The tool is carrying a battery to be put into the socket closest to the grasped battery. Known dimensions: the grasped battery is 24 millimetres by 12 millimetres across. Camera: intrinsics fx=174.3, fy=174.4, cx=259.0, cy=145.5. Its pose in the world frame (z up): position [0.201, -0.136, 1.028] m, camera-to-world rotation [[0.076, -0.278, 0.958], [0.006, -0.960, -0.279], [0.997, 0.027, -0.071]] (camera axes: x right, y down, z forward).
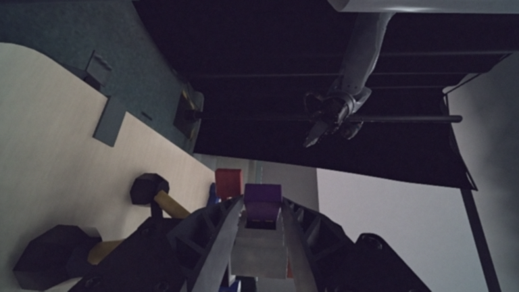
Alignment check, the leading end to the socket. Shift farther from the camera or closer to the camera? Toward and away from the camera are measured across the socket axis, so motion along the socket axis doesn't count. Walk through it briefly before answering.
Leading end at [262, 214], socket at [260, 223]
Gap along the axis ≈ 4.7 mm
Pushed straight in, it lands at [262, 218]
Its miss has a component of 4.5 px farther from the camera
Scale that way ≈ 0.83 px/mm
Offset = 4.5 / 0.83 = 5.4 mm
=> Closer
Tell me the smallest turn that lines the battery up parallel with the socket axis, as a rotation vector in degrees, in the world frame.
[-2, 0, -37]
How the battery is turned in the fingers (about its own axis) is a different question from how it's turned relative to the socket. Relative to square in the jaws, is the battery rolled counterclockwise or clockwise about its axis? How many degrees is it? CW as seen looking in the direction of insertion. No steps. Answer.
Counterclockwise, 1°
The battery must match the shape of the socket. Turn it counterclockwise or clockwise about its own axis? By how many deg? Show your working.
Across its leading end, its midline runs from [248, 213] to [277, 214]
Matched to the socket, that would run from [248, 213] to [277, 215]
So it's rolled about 2° counterclockwise
=> Clockwise, 2°
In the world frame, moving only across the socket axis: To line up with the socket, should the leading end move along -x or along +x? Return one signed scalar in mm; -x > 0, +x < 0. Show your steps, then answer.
Move right ≈ -1.8 mm, along [0.05, 0.00, 1.00]
Move farther from the camera ≈ -5.5 mm, along [1.00, 0.00, -0.05]
x: -1.8 × 0.05 + -5.5 × 1.0 = -5.6 mm
=> 5.6
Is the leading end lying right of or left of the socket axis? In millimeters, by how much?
Right, 1.8 mm
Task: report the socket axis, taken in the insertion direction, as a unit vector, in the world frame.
[0.00, -1.00, 0.00]
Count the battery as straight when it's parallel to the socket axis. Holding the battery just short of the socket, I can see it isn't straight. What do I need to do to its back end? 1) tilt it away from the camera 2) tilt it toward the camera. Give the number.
1
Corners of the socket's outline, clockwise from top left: [246, 217], [276, 218], [276, 230], [244, 228]
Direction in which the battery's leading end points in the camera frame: [0.02, 0.59, 0.80]
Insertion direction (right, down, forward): [-0.01, 0.96, 0.28]
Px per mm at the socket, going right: 1.2
